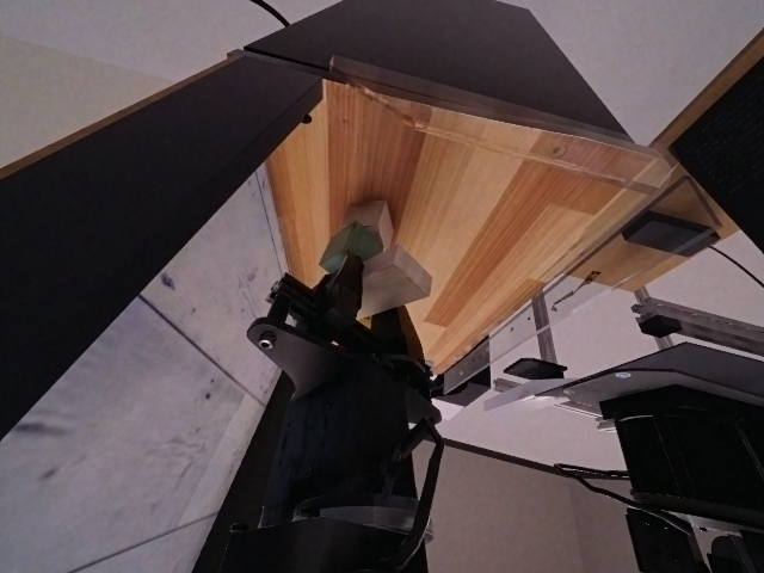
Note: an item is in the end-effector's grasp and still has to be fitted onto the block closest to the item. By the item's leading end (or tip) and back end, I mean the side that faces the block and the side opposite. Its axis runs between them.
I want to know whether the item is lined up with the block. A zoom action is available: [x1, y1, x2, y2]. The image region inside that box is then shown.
[270, 190, 440, 360]
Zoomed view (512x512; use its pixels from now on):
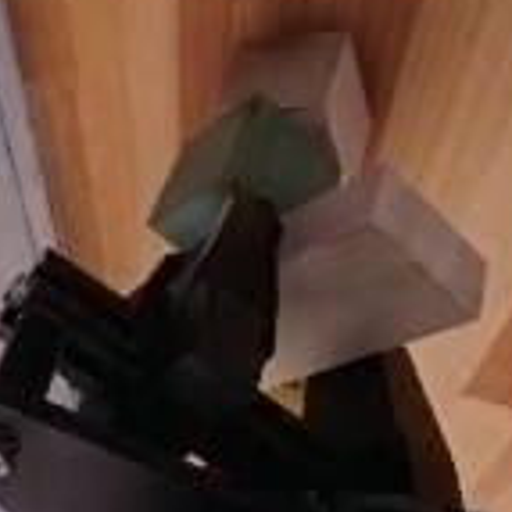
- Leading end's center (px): (274, 287)
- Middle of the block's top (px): (230, 242)
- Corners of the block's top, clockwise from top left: (140, 226), (224, 175), (321, 258), (235, 296)
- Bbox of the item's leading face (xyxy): [109, 158, 489, 370]
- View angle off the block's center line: 53°
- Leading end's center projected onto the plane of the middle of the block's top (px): (287, 249)
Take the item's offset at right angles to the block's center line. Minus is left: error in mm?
12.5 mm
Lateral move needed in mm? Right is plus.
-12.5 mm
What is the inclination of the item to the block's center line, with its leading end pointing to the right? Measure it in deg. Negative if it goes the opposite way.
1
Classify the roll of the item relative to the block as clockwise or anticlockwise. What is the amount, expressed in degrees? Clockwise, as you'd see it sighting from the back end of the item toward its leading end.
Anticlockwise, 1°
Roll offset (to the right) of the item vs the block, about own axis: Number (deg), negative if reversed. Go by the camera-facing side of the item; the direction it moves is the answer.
-1
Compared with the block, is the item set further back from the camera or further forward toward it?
Further forward
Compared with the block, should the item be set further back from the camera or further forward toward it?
Further back
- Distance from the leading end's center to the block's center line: 13.3 mm
